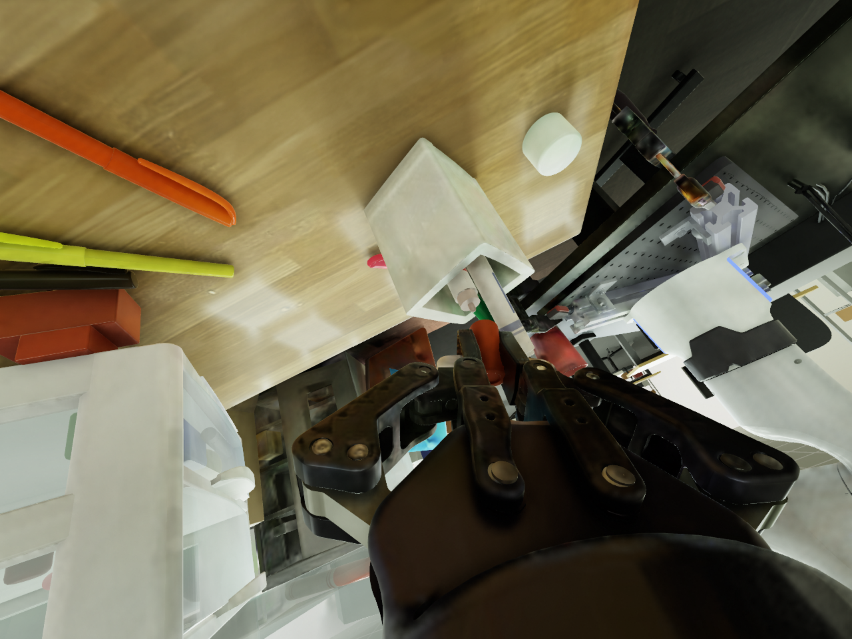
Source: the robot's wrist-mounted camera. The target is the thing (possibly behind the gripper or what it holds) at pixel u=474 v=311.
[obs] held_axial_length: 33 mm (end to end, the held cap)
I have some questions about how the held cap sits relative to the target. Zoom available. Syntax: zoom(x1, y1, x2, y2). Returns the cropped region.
zoom(440, 270, 540, 370)
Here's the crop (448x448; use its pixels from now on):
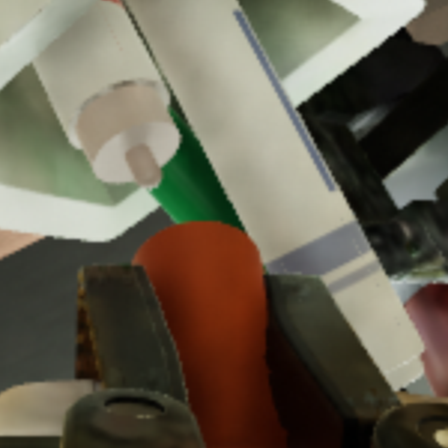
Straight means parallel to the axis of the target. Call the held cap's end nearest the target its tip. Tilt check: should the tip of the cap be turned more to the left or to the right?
left
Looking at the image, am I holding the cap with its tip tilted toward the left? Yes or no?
No
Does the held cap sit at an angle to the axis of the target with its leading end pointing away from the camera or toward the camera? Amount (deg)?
away, 26°
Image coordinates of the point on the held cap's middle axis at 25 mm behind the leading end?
(222, 427)
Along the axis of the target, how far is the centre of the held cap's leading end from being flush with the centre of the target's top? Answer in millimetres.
12 mm
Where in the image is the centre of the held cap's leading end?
(195, 266)
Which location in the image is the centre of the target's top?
(153, 185)
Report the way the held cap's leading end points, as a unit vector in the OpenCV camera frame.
[0.02, -0.68, 0.73]
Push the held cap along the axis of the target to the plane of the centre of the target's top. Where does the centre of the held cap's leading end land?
(153, 184)
